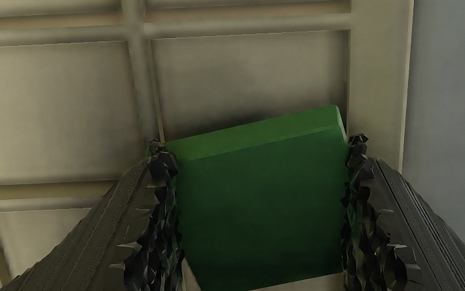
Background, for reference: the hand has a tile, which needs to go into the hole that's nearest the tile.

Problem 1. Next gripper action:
Turn the tile 13° clockwise, as seen from its tail end. Shift the tile 1.7 mm to the left and 6.2 mm nearer to the camera. Then slide it straight in.
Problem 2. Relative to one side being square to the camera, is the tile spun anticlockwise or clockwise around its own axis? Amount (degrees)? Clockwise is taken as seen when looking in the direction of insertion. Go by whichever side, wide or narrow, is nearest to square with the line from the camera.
15° anticlockwise
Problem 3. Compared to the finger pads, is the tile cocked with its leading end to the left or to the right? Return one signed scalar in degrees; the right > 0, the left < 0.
0
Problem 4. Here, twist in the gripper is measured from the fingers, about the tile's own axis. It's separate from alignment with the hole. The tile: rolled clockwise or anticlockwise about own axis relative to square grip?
anticlockwise
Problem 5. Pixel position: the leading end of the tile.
(265, 196)
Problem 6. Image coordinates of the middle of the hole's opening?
(253, 116)
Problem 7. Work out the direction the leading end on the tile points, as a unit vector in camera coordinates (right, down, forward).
[-0.02, -0.63, 0.78]
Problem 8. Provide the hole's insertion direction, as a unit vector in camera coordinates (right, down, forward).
[-0.02, -0.64, 0.77]
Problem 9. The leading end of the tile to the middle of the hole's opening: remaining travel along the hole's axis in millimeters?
10.2 mm
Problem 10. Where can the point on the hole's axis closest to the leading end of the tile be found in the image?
(252, 162)
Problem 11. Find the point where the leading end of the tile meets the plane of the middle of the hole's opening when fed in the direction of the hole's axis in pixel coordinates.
(265, 149)
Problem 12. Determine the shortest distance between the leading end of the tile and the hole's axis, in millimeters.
6.4
